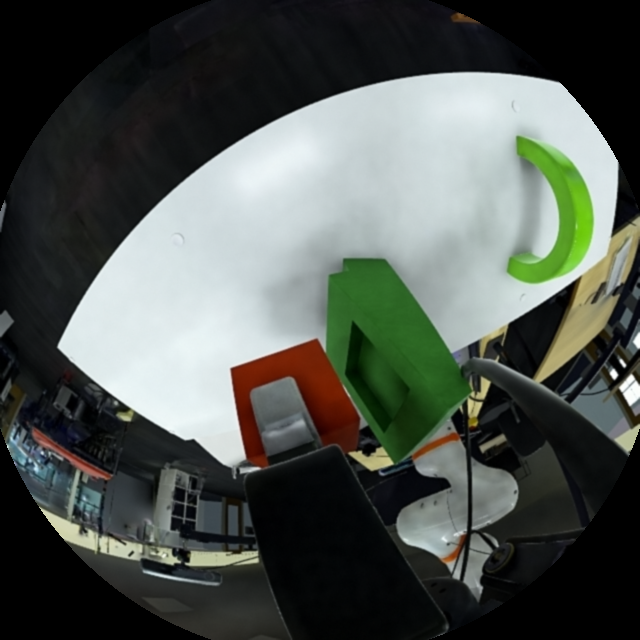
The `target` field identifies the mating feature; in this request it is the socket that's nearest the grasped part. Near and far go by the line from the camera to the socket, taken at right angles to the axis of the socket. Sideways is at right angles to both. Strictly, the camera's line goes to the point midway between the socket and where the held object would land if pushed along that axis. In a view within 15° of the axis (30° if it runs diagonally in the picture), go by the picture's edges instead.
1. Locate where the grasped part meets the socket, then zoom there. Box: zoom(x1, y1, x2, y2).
zoom(240, 240, 490, 490)
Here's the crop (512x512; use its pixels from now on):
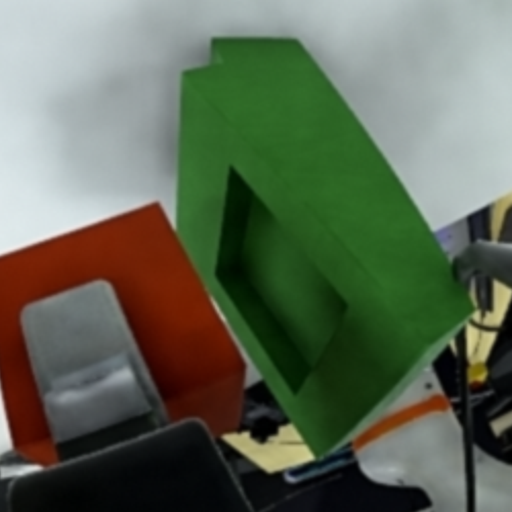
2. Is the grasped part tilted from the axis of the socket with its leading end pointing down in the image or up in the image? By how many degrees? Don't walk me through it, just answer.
0°
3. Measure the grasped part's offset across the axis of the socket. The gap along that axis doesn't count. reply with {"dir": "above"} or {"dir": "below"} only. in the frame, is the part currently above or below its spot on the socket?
{"dir": "below"}
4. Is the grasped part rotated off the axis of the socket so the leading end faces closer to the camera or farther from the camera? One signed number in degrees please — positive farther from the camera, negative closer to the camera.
-8
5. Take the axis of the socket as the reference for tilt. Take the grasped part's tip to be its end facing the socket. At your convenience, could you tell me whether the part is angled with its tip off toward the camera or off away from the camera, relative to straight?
Toward
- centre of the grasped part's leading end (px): (202, 323)
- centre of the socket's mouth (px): (266, 287)
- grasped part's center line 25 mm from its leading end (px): (116, 355)
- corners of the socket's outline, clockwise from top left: (229, 162), (348, 305), (295, 397), (214, 275)
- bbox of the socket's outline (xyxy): [214, 162, 348, 397]
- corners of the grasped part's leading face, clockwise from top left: (159, 199), (248, 365), (239, 428), (175, 297)
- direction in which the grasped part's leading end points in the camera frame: [0.93, -0.31, 0.20]
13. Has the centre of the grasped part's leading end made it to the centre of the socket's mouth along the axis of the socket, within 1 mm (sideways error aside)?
no
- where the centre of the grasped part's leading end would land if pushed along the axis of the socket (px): (269, 294)
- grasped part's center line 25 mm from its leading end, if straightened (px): (116, 355)
